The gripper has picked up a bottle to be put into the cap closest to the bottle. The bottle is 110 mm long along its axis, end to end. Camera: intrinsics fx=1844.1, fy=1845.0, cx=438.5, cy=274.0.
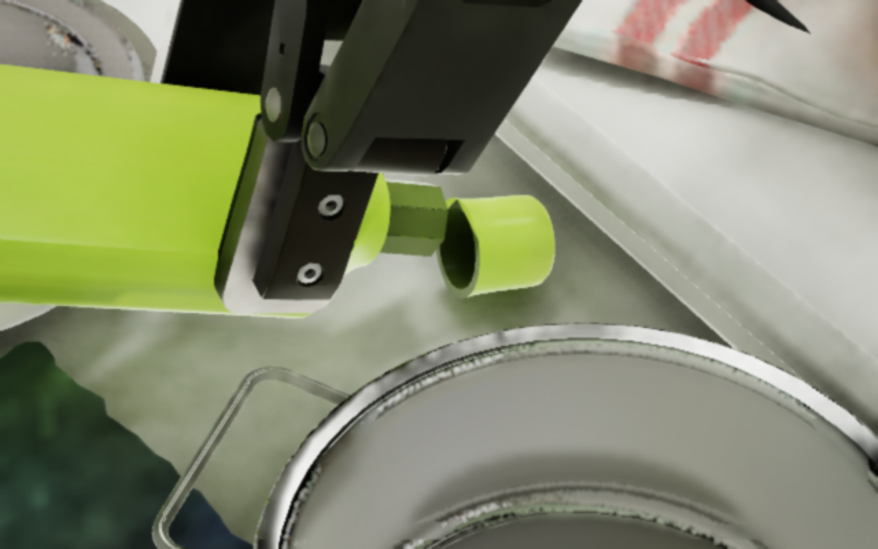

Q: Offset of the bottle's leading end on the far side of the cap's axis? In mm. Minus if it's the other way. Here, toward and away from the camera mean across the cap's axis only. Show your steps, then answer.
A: Leading end at (428, 219), cap at (457, 248)
Gap along the axis ≈ 4.3 mm
Pushed straight in, it lands at (448, 217)
Its miss has a component of 5.4 px further from the camera
Scale that way ≈ 2.19 px/mm
Offset = 5.4 / 2.19 = 2.5 mm
Final answer: +2.5
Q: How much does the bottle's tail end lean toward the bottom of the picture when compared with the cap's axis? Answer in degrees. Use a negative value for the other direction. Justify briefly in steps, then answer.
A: Leading end at (428, 219)
50 mm back along its center line: (190, 198)
If it were straight, that would be at (181, 244)
The difference has a component of 43.6 px toward the top of the picture
At about 5.51 px/mm, that's 43.6 / 5.51 = 7.9 mm
Its tail end leans asin(7.9 / 50) = 9° that way, so its leading end points toward the bottom of the picture
Final answer: -9
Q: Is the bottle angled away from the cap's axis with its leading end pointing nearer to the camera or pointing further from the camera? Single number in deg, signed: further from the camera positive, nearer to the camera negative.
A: +6
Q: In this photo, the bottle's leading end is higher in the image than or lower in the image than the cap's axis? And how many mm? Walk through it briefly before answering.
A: Leading end at (428, 219), cap at (457, 248)
Gap along the axis ≈ 4.3 mm
Pushed straight in, it lands at (448, 217)
Its miss has a component of 31.2 px toward the top of the picture
Scale that way ≈ 5.14 px/mm
Offset = 31.2 / 5.14 = 6.1 mm
Final answer: higher, 6.1 mm
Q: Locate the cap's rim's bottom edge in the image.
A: (461, 289)
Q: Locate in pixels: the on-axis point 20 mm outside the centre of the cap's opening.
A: (362, 258)
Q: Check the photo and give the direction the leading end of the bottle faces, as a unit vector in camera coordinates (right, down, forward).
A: [0.86, 0.06, 0.51]
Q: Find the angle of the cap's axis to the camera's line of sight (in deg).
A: 65 degrees
